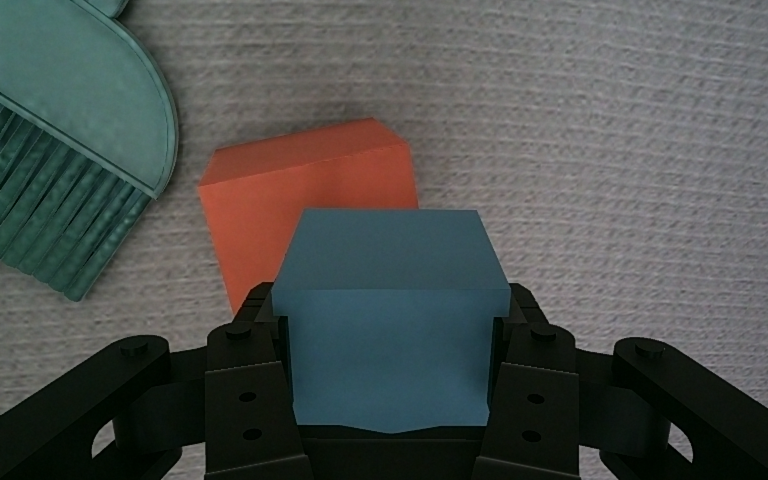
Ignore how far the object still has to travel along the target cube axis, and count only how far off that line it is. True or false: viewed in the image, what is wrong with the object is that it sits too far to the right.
True
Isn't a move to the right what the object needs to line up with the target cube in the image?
No
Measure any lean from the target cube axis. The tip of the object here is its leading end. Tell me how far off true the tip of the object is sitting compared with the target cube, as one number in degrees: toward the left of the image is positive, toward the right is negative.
-12°
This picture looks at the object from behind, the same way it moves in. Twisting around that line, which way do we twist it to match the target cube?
Counterclockwise.
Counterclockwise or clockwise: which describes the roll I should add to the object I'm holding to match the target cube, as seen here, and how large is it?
Counterclockwise, 9°.
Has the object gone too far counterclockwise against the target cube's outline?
No
